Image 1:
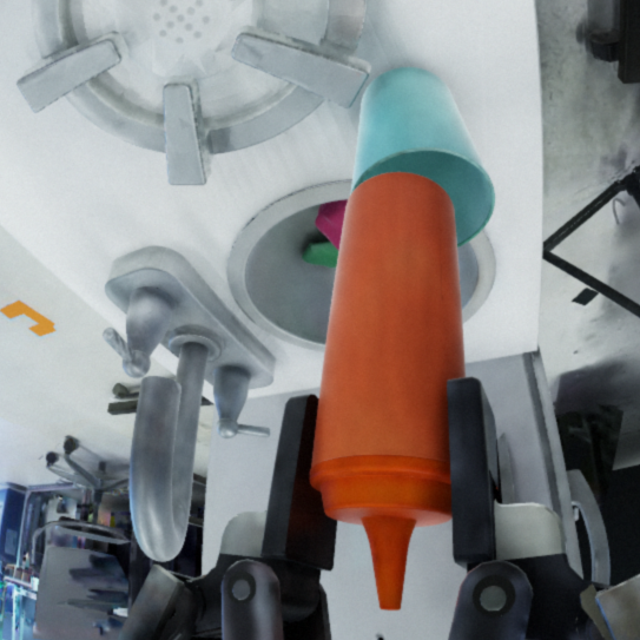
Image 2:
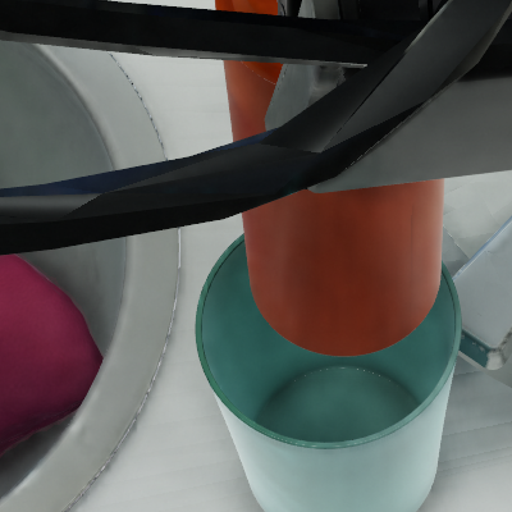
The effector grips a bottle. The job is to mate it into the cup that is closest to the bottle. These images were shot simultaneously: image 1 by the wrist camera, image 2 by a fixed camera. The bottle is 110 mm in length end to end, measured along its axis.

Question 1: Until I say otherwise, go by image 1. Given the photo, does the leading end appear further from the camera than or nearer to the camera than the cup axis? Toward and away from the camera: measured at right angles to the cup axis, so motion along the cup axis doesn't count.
Nearer
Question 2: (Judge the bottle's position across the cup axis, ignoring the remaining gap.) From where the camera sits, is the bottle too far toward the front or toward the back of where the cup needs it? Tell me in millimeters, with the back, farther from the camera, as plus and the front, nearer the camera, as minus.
-2.9 mm
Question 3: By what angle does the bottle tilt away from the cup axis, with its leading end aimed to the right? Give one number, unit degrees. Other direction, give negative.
5.2
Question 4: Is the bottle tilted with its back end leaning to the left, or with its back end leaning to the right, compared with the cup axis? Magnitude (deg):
5.2 degrees left
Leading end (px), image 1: (400, 212)
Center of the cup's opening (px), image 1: (423, 207)
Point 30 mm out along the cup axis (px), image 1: (433, 279)
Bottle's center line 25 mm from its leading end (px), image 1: (397, 273)
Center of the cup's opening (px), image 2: (328, 322)
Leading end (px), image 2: (345, 275)
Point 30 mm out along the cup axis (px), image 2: (321, 250)
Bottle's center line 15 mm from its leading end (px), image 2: (343, 231)
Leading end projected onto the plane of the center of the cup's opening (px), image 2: (345, 284)
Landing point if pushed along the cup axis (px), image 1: (399, 204)
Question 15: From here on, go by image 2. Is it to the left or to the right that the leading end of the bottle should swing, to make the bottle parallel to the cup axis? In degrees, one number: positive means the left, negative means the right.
-1.2
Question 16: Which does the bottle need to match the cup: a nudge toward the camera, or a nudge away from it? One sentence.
It needs a nudge toward the camera.
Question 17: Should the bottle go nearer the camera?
Yes
